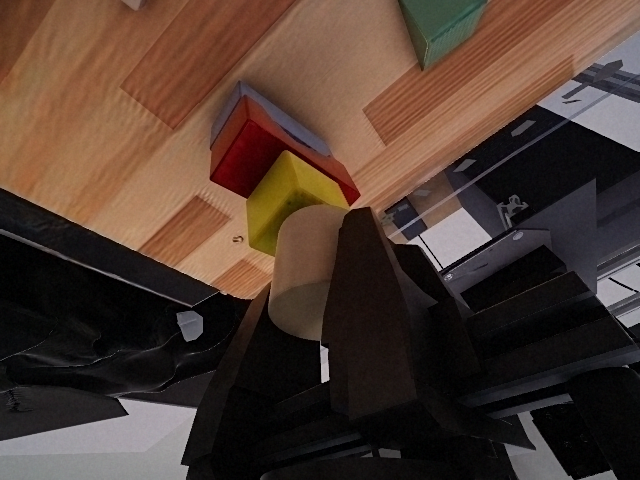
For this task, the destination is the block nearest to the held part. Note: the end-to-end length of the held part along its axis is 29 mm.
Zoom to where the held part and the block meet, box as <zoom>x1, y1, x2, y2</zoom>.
<zoom>190, 70, 450, 330</zoom>
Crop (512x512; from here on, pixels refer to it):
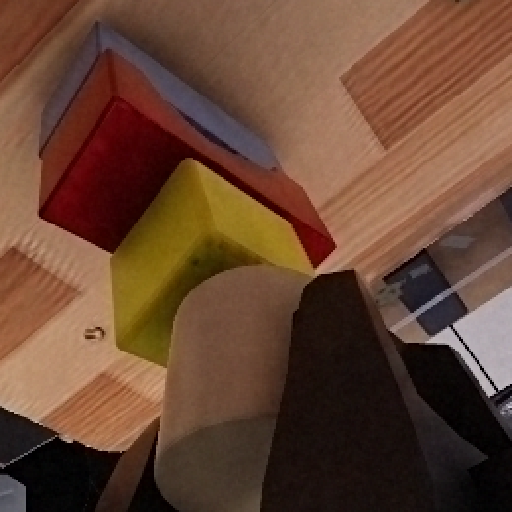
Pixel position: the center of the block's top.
(225, 329)
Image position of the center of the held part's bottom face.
(261, 332)
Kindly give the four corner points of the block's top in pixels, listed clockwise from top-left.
(208, 236), (333, 306), (238, 400), (113, 353)
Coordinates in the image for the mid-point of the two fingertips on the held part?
(271, 385)
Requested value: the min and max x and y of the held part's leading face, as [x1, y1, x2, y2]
[174, 262, 348, 390]
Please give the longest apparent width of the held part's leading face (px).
174
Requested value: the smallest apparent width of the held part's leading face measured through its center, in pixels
127
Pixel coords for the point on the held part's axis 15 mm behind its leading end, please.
(262, 402)
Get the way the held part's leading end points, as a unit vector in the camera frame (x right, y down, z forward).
[-0.01, -0.69, 0.73]
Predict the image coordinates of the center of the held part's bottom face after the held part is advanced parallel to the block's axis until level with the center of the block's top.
(251, 305)
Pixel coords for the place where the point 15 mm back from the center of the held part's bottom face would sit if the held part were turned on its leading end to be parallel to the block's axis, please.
(283, 400)
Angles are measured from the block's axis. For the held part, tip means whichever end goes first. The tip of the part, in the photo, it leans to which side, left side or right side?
right
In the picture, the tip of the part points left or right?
right
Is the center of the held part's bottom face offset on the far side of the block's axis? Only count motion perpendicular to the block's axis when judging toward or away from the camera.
no
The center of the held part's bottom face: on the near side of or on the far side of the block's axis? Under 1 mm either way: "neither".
near side
